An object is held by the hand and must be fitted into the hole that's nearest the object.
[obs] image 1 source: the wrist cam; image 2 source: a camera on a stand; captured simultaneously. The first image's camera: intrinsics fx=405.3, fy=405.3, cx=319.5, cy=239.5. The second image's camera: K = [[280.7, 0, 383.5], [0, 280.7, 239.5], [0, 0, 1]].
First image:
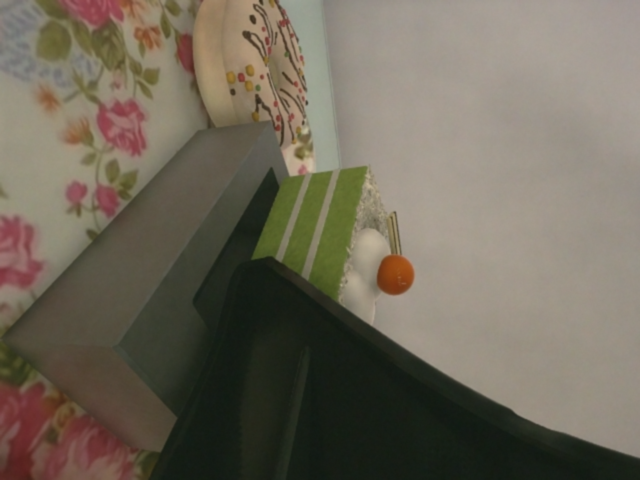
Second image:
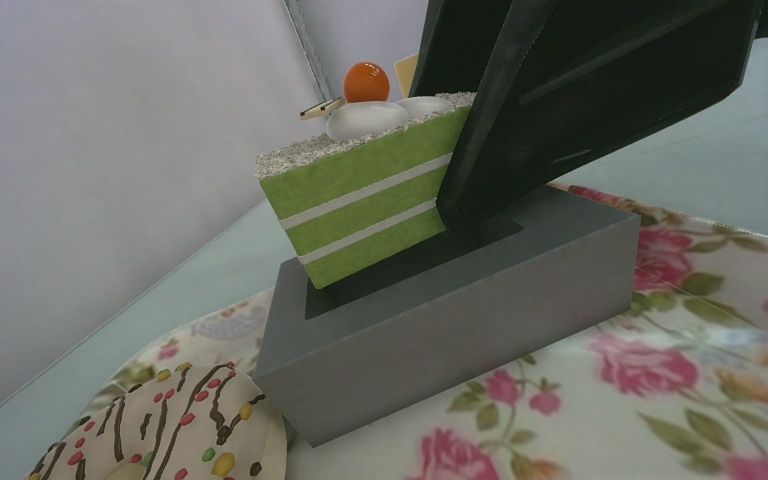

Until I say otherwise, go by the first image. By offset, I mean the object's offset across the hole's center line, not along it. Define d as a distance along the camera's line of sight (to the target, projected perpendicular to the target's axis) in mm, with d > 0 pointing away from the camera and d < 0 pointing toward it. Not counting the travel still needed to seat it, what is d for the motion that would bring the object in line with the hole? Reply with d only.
-2.1
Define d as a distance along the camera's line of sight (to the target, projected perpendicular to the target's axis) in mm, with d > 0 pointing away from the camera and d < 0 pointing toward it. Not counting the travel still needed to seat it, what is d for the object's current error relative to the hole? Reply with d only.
2.1
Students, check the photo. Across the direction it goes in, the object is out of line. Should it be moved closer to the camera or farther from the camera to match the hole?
Closer
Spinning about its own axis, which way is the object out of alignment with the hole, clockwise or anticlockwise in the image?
It's out anticlockwise.
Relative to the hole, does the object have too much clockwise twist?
No.
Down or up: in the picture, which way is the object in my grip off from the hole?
down
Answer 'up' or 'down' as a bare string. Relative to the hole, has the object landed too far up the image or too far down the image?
down
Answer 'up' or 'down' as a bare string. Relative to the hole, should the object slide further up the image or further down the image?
up
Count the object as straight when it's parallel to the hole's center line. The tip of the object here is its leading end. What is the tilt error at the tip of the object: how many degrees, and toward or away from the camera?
5.5° away from the camera
